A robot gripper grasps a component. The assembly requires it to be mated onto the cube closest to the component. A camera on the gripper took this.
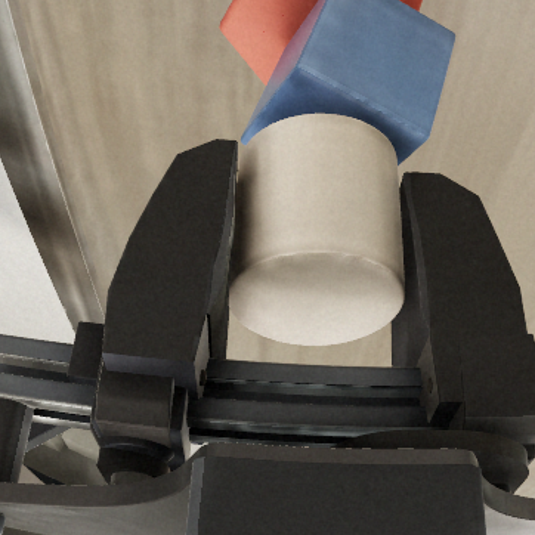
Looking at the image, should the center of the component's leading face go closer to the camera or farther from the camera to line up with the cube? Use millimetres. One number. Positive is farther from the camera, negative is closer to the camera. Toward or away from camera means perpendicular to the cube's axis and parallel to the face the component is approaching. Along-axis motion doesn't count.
0

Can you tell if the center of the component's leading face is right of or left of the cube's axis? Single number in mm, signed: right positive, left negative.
0

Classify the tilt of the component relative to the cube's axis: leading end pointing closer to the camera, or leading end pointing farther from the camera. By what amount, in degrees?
Farther, 8°

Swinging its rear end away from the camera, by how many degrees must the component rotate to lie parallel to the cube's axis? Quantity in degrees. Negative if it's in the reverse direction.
8
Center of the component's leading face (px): (318, 168)
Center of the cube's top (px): (327, 142)
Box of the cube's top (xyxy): [236, 62, 431, 208]
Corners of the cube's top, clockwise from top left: (295, 62), (431, 140), (354, 208), (236, 143)
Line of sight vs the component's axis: 49°
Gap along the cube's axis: 7 mm
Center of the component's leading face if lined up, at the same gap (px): (317, 168)
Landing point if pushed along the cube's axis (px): (328, 142)
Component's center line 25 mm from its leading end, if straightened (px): (272, 281)
